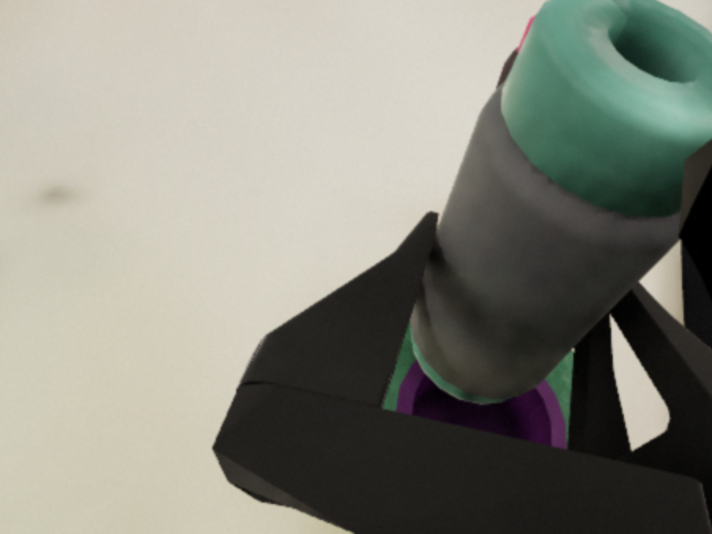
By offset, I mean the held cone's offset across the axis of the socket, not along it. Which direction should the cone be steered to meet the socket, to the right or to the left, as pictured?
It should be steered to the right.
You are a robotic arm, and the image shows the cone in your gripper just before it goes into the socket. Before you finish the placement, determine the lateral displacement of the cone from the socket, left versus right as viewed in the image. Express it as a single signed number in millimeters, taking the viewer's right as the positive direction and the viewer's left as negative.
-6.2 mm
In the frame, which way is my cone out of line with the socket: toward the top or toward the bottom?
top
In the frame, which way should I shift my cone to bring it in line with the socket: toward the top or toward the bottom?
bottom
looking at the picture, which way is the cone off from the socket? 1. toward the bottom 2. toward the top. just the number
2
